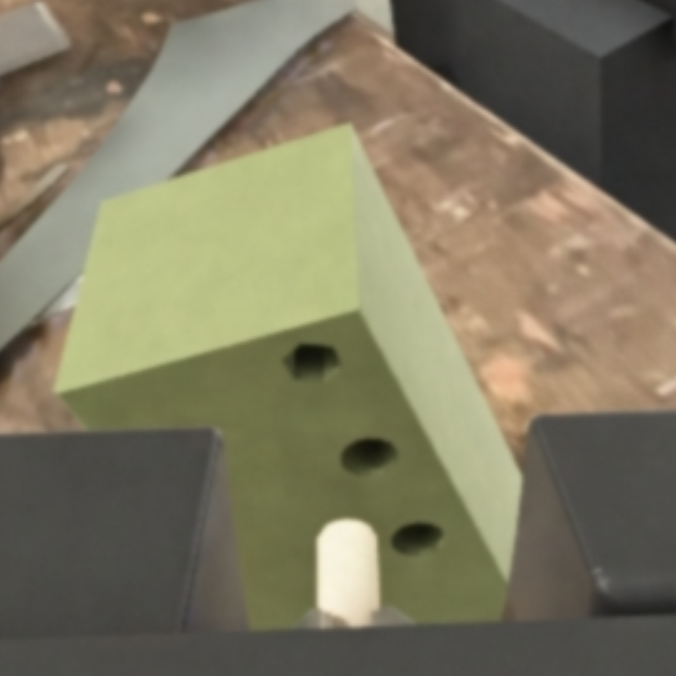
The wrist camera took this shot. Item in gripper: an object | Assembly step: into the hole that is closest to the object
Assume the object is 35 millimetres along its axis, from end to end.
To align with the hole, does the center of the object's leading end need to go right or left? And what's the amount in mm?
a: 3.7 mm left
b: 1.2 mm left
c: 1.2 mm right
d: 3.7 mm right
d
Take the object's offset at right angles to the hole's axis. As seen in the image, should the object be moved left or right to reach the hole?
Right
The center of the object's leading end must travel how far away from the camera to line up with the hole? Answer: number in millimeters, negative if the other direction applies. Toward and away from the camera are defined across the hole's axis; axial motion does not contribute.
5.9
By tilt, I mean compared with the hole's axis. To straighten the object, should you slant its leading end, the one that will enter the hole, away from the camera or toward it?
away
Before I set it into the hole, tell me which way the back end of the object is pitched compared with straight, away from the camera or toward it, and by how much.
Away from the camera by 12.5°
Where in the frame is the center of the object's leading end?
(347, 527)
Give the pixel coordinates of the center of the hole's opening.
(369, 457)
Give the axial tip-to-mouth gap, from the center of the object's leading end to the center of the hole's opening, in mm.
15.1 mm
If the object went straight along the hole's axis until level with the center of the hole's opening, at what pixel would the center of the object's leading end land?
(344, 434)
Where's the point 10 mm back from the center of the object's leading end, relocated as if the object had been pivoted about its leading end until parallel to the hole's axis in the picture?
(349, 598)
